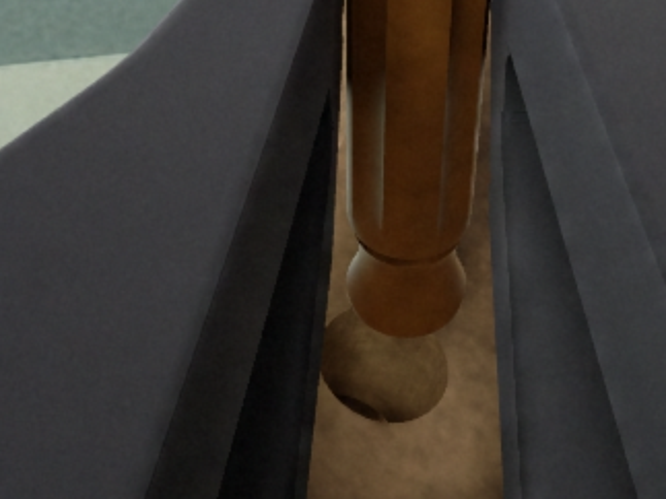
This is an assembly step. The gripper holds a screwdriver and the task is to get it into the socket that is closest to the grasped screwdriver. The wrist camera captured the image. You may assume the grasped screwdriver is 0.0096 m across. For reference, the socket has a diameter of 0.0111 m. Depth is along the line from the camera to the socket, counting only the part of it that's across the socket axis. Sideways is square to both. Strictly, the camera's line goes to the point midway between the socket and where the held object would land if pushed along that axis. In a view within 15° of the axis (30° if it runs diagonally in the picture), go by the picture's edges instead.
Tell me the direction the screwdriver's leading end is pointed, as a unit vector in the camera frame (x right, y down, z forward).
[-0.03, 0.70, 0.71]
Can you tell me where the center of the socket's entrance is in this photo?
(383, 362)
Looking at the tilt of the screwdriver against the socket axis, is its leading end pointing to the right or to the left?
right
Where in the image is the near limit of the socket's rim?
(358, 414)
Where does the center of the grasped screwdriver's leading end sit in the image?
(405, 292)
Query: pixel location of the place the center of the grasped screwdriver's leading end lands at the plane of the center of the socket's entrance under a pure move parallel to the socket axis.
(386, 330)
